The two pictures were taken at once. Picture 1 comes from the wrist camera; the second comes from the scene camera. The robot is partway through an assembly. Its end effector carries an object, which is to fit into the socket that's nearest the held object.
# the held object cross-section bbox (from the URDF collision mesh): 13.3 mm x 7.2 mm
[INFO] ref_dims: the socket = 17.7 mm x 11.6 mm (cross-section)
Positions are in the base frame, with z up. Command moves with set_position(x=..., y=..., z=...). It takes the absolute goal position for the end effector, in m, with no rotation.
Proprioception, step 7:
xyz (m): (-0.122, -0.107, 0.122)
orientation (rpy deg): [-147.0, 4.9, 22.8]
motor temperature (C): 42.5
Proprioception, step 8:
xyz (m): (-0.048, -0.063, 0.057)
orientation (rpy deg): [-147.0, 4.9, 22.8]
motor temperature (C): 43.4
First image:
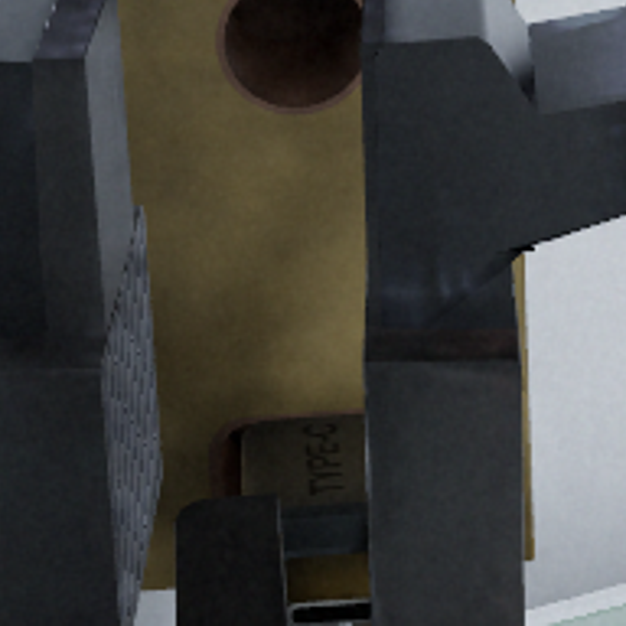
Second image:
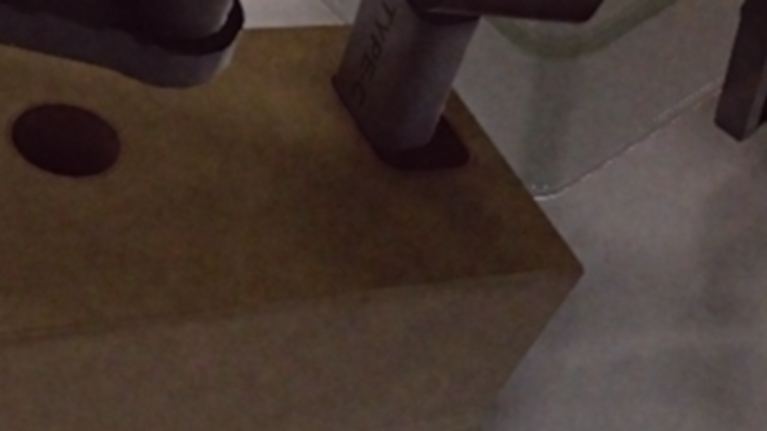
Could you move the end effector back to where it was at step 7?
set_position(x=-0.122, y=-0.107, z=0.122)

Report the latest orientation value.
[-147.0, 4.9, 22.8]
